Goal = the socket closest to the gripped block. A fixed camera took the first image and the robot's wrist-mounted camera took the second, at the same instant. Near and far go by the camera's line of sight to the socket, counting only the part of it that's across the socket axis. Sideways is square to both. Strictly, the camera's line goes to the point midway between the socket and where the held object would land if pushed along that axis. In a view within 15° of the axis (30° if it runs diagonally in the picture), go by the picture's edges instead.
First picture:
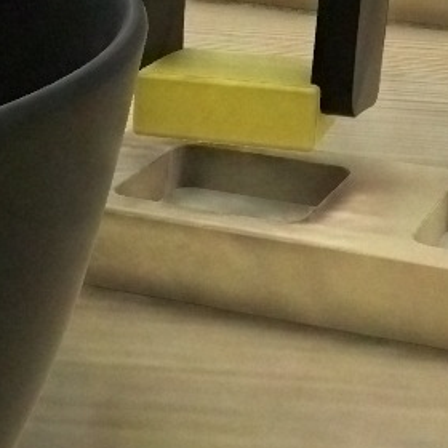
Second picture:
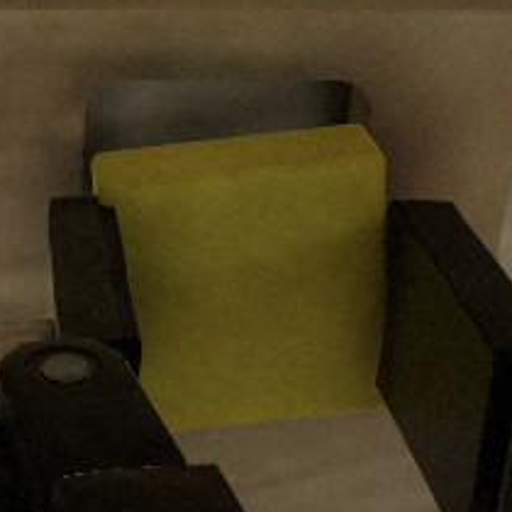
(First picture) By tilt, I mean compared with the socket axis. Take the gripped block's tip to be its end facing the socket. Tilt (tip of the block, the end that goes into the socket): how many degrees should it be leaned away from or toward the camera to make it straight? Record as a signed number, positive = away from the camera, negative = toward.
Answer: 4°
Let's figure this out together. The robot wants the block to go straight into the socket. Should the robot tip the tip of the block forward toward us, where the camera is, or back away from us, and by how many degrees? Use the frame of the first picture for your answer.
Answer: Back away from us, 4 degrees.
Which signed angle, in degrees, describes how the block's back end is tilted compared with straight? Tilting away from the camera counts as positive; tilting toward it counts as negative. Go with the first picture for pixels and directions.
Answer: +4°
